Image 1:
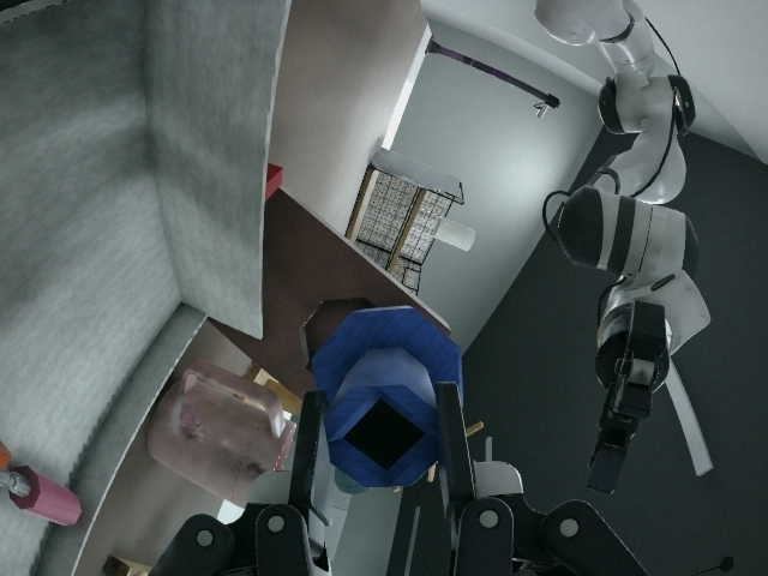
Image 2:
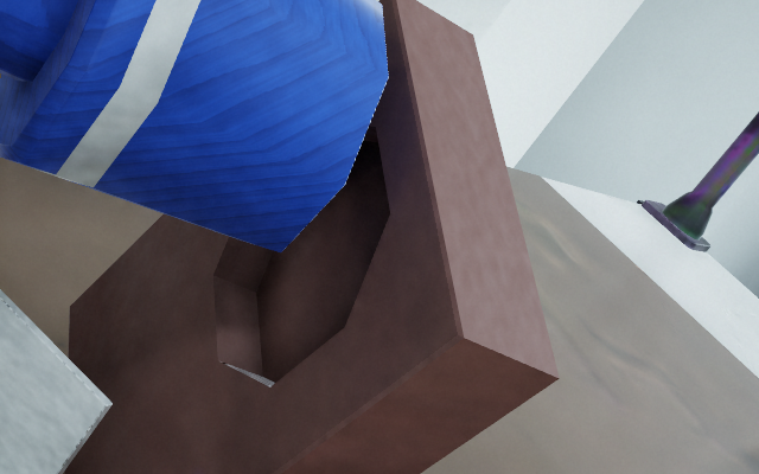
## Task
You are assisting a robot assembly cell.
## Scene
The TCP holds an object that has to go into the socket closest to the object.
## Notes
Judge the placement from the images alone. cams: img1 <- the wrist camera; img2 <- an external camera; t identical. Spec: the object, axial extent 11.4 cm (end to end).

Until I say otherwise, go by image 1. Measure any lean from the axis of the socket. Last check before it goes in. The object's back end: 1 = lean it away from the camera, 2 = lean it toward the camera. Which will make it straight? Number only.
1
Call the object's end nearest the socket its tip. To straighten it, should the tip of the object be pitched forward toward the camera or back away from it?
The tip should be pitched forward toward the camera.
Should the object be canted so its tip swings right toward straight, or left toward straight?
Left
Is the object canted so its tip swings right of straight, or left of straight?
Right
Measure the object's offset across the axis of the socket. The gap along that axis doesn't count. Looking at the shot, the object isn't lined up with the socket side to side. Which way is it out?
Right
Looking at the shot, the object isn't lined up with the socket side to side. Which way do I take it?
Left
